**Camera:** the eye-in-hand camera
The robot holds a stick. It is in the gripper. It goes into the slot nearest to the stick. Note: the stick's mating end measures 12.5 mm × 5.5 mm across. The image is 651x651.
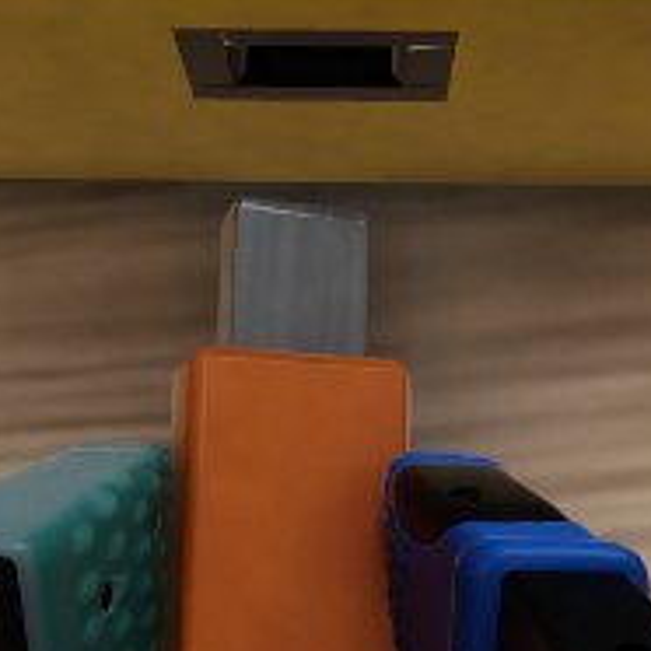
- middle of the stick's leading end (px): x=295, y=208
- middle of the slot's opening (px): x=317, y=67
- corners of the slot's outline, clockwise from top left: x=231, y=47, x=400, y=49, x=397, y=85, x=239, y=84
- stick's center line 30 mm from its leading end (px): x=286, y=540
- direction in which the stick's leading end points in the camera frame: [0.02, -0.99, 0.16]
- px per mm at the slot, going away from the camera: 4.7
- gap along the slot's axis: 12 mm
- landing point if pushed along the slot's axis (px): x=298, y=85
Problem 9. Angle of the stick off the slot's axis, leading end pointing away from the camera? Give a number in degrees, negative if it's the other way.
-0.7
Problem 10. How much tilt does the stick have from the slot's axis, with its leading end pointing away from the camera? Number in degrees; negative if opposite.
-0.7
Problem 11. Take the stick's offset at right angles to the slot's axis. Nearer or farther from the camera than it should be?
farther
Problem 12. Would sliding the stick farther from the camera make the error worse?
Yes
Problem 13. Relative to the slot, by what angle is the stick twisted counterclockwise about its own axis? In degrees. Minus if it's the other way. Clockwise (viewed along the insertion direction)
-18.1
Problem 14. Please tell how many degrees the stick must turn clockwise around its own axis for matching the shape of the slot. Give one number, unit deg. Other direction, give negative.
-18.1
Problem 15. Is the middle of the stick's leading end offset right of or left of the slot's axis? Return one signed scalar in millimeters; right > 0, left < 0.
-2
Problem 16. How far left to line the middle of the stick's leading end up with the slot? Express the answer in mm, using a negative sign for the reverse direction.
-2
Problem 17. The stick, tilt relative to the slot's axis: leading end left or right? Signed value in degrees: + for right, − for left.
0.0
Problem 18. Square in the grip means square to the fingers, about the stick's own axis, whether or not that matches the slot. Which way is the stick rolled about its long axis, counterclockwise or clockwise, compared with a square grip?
clockwise
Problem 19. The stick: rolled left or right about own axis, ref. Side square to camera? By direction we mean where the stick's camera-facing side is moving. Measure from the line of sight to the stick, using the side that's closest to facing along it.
right
